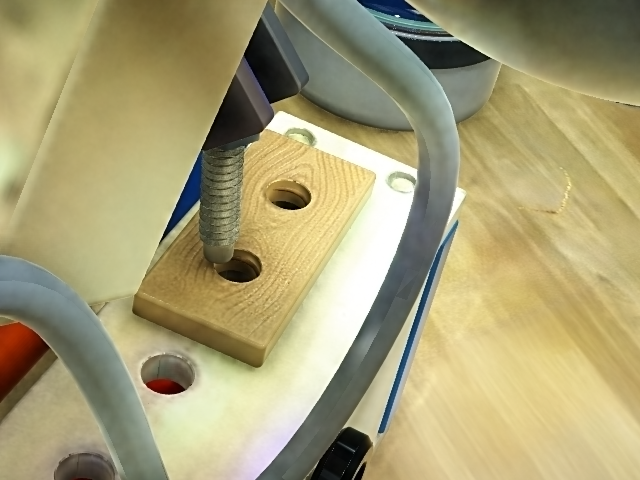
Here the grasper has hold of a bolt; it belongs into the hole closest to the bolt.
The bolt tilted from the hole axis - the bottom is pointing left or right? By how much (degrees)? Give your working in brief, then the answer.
Bottom at (218, 255)
30 mm back along its center line: (222, 167)
If it were straight, that would be at (232, 174)
The difference has a component of 11.2 px left
At about 3.76 px/mm, that's 11.2 / 3.76 = 3.0 mm
Its top leans asin(3.0 / 30) = 6° that way, so its bottom points right
=> 6 degrees right

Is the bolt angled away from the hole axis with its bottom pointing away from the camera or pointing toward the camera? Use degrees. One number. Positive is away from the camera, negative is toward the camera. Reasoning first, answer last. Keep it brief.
Bottom at (218, 255)
30 mm back along its center line: (222, 167)
If it were straight, that would be at (232, 174)
The difference has a component of 6.1 px away from the camera
At about 2.39 px/mm, that's 6.1 / 2.39 = 2.6 mm
Its top leans asin(2.6 / 30) = 5° that way, so its bottom points toward the camera
=> -5

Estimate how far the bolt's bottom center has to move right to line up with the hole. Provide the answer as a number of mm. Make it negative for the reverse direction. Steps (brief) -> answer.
Bottom at (218, 255), hole at (237, 264)
Gap along the axis ≈ 2.9 mm
Pushed straight in, it lands at (216, 263)
Its miss has a component of 21.0 px left
Scale that way ≈ 3.54 px/mm
Offset = 21.0 / 3.54 = 5.9 mm
=> 5.9

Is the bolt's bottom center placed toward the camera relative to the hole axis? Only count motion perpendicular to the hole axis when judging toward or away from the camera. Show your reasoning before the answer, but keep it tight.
Bottom at (218, 255), hole at (237, 264)
Gap along the axis ≈ 2.9 mm
Pushed straight in, it lands at (216, 263)
Its miss has a component of 2.0 px toward the camera
Scale that way ≈ 2.43 px/mm
Offset = 2.0 / 2.43 = 0.8 mm
=> yes

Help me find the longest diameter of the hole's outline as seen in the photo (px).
48

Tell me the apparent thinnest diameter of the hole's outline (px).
33

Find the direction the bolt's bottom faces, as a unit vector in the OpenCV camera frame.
[-0.08, 0.79, 0.60]

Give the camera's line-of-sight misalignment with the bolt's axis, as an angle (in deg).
52
